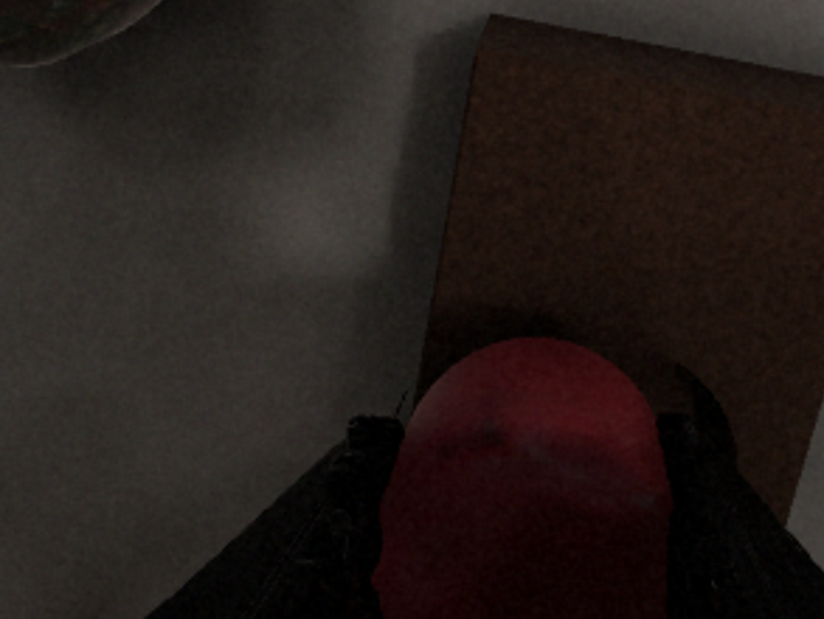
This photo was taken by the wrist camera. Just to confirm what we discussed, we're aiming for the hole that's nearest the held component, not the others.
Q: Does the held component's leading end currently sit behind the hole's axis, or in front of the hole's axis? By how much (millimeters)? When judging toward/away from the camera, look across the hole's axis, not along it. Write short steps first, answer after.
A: Leading end at (529, 489), hole at (607, 485)
Gap along the axis ≈ 10.0 mm
Pushed straight in, it lands at (532, 429)
Its miss has a component of 56.7 px toward the viewer
Scale that way ≈ 7.6 px/mm
Offset = 56.7 / 7.6 = 7.5 mm
Answer: in front, 7.5 mm
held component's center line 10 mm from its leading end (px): (524, 561)
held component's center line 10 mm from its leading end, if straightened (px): (525, 562)
